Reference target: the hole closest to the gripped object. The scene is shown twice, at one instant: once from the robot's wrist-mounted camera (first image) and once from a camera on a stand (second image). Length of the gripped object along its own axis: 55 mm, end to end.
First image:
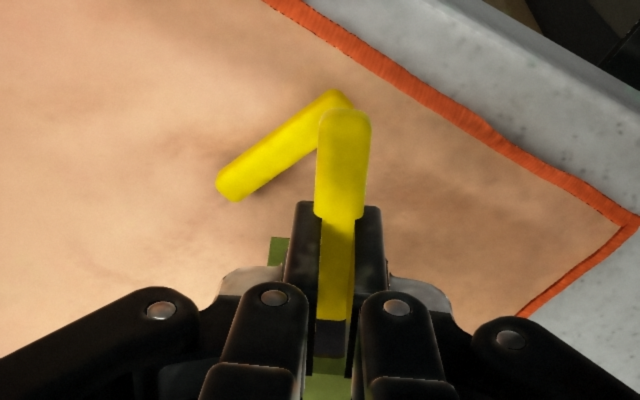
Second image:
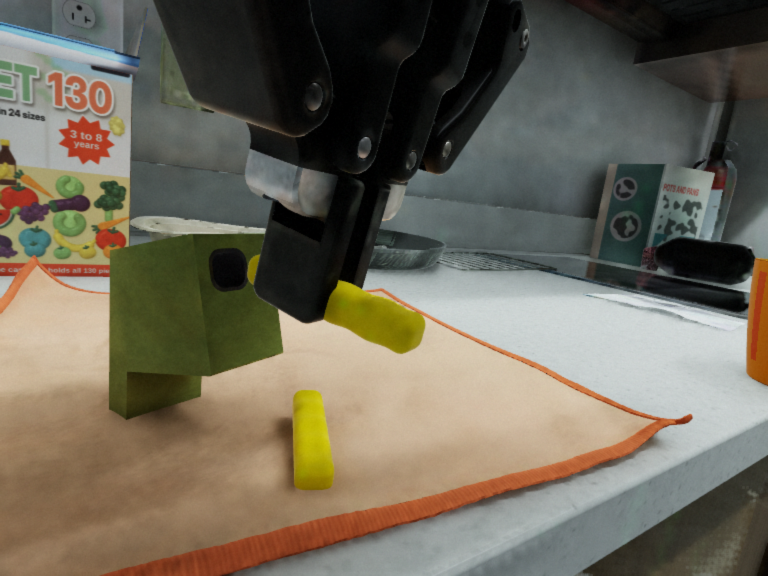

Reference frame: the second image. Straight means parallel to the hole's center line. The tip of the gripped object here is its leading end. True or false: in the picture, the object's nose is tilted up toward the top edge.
True
